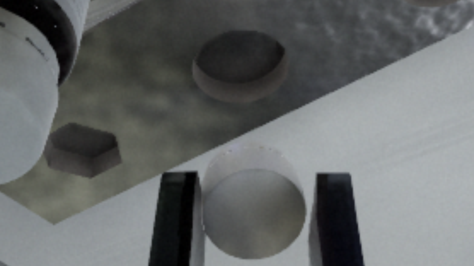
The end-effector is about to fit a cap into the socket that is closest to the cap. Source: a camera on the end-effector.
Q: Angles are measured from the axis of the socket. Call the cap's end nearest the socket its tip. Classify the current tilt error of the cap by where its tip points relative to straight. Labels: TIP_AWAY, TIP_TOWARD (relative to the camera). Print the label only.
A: TIP_AWAY

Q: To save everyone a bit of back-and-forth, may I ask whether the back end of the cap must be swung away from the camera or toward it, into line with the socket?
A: Away

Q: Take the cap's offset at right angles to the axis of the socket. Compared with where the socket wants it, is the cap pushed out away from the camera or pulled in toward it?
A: Pushed out

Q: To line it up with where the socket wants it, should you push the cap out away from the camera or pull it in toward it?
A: Pull in
